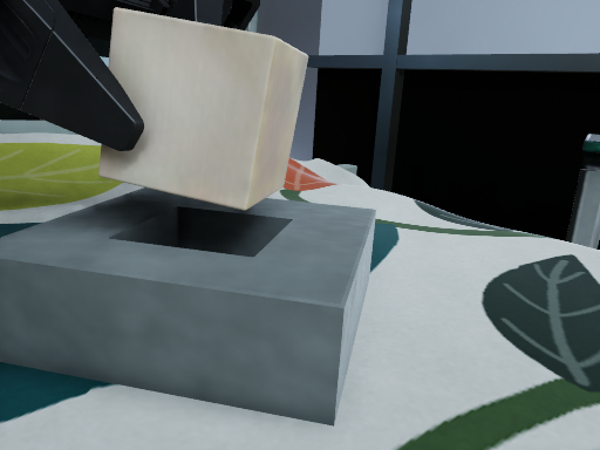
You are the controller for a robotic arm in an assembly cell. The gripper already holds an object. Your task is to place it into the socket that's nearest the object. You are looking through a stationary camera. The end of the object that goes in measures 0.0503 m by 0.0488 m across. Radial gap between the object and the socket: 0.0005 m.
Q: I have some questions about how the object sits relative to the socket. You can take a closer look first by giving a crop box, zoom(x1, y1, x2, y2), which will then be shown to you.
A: zoom(0, 0, 330, 330)
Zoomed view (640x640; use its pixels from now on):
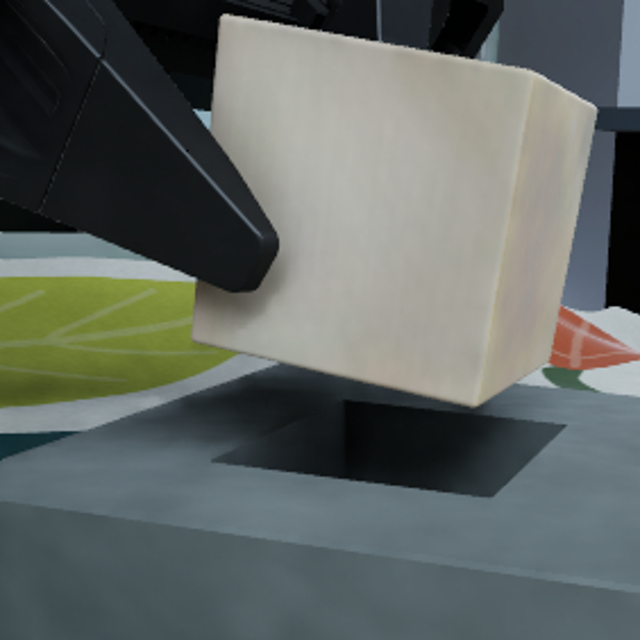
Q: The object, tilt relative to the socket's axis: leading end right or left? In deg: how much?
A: 7 degrees left
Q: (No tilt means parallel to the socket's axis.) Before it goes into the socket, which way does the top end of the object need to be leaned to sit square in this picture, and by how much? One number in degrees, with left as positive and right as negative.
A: 7°
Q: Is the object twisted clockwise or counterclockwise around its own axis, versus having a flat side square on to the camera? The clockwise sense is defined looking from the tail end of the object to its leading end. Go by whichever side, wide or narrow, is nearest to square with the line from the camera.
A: clockwise
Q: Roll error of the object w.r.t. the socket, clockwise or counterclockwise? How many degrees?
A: 1 degree counterclockwise
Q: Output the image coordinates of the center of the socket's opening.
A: x=406, y=441
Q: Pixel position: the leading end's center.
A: x=389, y=354
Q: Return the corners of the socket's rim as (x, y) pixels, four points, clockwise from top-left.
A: x=208, y=461, x=341, y=399, x=567, y=424, x=495, y=499
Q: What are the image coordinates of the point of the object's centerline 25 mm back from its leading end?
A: x=408, y=217
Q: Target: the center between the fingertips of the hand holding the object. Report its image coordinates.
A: x=398, y=273
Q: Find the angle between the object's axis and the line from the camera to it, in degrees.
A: 78
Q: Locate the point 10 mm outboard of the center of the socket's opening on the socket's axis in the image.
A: x=406, y=389
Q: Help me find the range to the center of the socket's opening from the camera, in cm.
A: 18.4 cm
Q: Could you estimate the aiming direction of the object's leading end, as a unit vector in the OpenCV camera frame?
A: [-0.19, 0.95, 0.26]
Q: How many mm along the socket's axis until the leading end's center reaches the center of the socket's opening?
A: 16.7 mm
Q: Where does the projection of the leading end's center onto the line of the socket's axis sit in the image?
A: x=406, y=354
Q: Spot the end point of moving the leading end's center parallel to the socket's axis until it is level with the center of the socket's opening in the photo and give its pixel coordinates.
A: x=389, y=441
